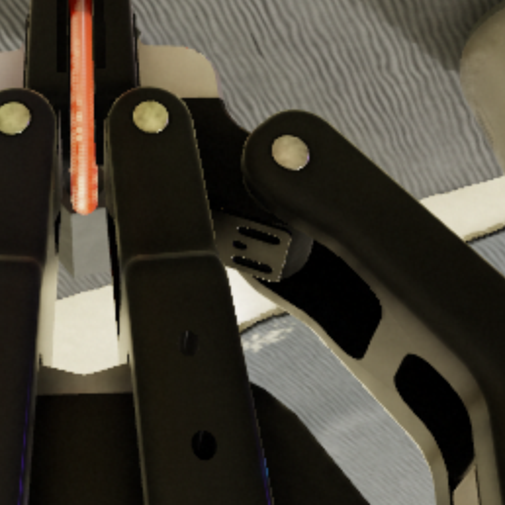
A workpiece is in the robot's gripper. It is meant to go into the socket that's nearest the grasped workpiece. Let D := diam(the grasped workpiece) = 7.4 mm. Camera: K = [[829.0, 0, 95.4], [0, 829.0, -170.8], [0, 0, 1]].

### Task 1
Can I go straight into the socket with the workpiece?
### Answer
Not yet. Tilt the workpiece's rear end 15° away from the camera, pivoting on its leading end. Shift the workpiece 9.2 mm away from the camera. Then slide it straight in.
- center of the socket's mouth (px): [84, 180]
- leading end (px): [84, 201]
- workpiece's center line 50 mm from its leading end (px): [83, 122]
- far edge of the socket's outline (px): [83, 161]
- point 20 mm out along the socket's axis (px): [82, 135]
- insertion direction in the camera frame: [0.01, 0.86, 0.52]
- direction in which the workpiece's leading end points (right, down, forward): [0.00, 0.70, 0.72]
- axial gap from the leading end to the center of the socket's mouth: 3.4 mm
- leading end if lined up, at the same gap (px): [84, 172]
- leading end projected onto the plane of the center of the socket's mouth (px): [84, 208]
